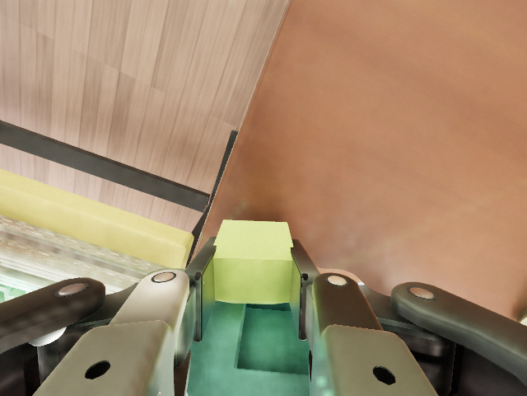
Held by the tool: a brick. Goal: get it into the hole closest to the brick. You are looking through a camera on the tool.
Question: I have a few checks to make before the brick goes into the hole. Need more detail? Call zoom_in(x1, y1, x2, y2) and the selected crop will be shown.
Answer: zoom_in(110, 86, 420, 396)
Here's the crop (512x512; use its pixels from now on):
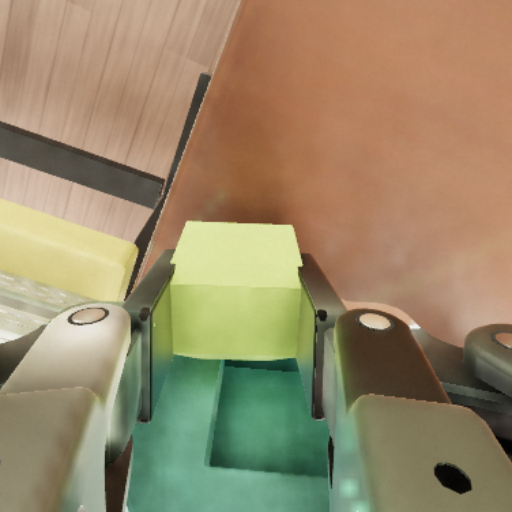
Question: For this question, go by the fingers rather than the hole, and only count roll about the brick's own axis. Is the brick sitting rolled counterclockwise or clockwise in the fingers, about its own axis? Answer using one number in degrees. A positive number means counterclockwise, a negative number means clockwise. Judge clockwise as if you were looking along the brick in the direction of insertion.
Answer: -0.2
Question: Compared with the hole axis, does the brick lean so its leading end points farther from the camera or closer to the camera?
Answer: closer
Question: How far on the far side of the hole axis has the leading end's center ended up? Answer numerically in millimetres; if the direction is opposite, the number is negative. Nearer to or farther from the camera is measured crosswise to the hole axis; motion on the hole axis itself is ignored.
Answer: 14
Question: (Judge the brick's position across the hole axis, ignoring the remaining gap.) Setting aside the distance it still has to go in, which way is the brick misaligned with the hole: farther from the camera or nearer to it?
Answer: Farther
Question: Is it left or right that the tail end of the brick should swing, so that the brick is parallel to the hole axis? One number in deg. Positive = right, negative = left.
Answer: 0.9
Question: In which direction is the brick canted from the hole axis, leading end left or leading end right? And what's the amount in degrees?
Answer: 0.9° right
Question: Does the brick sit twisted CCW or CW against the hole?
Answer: It sits twisted 3.3° CCW.
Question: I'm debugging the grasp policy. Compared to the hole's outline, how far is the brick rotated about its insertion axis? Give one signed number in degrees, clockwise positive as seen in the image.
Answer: -3.3°
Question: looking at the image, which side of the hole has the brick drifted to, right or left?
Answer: left
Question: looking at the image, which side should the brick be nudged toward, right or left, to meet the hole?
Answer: right
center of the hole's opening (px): x=286, y=393
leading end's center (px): x=235, y=323
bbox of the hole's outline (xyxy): [203, 332, 376, 482]
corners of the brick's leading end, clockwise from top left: x=193, y=292, x=280, y=295, x=289, y=364, x=176, y=361
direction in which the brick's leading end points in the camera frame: [-0.05, 0.94, 0.33]
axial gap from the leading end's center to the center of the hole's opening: 6 mm
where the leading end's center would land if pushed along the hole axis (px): x=234, y=340
